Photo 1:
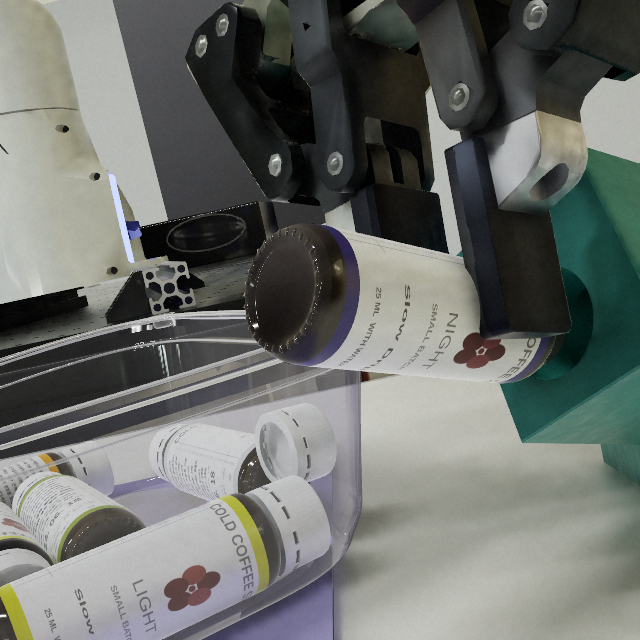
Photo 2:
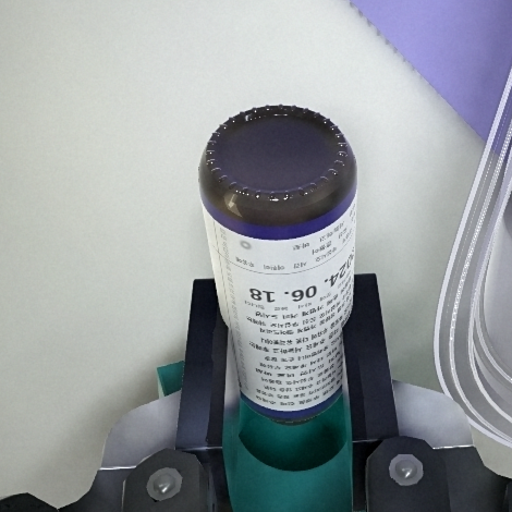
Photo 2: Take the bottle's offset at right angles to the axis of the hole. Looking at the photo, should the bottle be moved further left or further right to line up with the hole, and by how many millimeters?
Further right, 1.1 mm

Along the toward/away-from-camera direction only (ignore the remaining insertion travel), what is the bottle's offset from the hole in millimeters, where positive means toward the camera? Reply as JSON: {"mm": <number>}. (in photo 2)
{"mm": -2.4}

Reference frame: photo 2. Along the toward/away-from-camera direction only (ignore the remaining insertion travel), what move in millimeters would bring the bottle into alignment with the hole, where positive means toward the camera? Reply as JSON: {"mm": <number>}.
{"mm": 2.4}

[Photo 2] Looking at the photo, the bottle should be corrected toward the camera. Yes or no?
Yes

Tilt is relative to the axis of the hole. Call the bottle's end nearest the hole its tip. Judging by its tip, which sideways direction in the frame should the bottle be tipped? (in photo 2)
Left
